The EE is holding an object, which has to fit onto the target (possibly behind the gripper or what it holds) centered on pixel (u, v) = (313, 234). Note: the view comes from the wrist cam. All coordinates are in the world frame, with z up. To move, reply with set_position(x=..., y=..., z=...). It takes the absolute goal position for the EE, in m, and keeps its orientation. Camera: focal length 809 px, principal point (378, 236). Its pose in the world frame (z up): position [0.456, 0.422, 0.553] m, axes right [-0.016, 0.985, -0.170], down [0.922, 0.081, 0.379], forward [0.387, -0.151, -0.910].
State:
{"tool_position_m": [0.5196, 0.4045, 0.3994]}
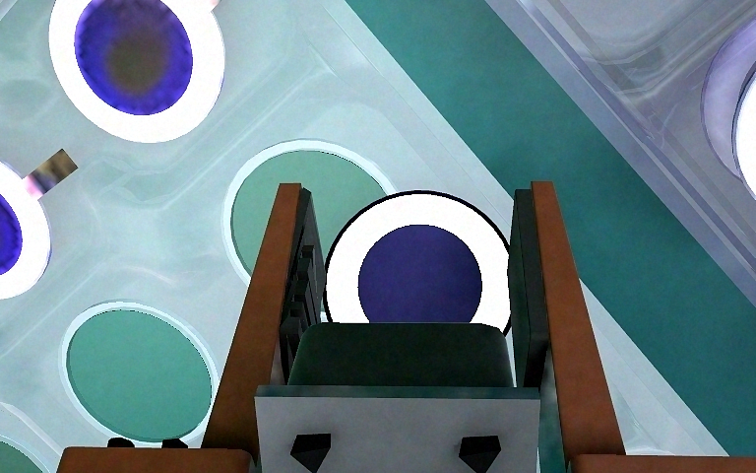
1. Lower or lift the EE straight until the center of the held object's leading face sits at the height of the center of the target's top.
set_position(x=0.5196, y=0.4045, z=0.3846)
